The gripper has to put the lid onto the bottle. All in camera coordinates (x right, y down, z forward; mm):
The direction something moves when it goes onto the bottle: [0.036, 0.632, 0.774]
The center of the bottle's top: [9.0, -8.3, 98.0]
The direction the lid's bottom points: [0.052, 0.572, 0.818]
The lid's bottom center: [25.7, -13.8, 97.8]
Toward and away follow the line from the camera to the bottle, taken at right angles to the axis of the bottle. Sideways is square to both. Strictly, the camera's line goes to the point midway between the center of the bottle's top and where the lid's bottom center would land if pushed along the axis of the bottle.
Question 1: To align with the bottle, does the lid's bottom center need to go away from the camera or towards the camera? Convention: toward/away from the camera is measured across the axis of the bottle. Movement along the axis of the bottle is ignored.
towards

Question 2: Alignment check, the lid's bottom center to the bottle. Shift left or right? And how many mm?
left, 16 mm

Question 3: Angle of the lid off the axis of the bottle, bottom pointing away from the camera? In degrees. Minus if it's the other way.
4

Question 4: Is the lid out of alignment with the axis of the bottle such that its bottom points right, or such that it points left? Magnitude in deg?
0 degrees
